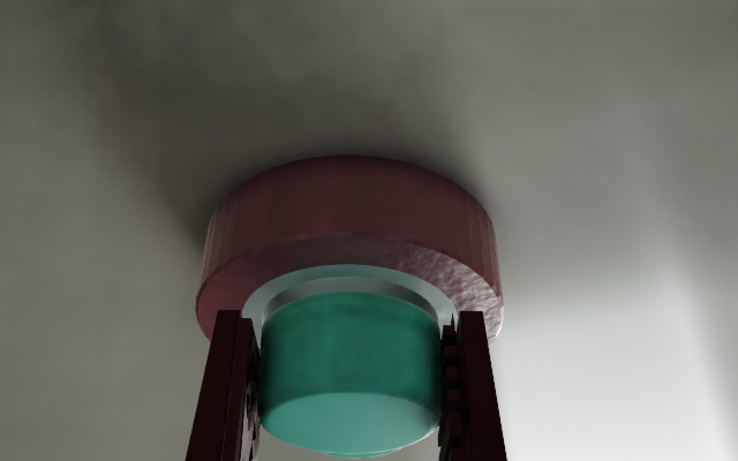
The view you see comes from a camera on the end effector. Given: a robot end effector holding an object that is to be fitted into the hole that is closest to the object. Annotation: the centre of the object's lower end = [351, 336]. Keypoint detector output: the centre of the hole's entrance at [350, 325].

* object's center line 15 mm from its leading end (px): [349, 413]
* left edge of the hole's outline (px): [261, 323]
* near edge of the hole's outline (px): [351, 276]
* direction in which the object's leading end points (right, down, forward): [0.00, -0.82, 0.57]
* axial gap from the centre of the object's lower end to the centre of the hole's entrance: 8.8 mm
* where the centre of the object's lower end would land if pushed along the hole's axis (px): [352, 296]

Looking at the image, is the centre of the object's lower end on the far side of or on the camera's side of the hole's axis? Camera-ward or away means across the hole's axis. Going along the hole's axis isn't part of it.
camera's side

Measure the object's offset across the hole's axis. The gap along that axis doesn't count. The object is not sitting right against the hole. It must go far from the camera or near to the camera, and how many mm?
Far from the camera, by 11.1 mm.

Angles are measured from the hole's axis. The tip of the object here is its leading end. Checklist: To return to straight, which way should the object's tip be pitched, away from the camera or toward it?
The tip should be pitched 2° away from the camera.
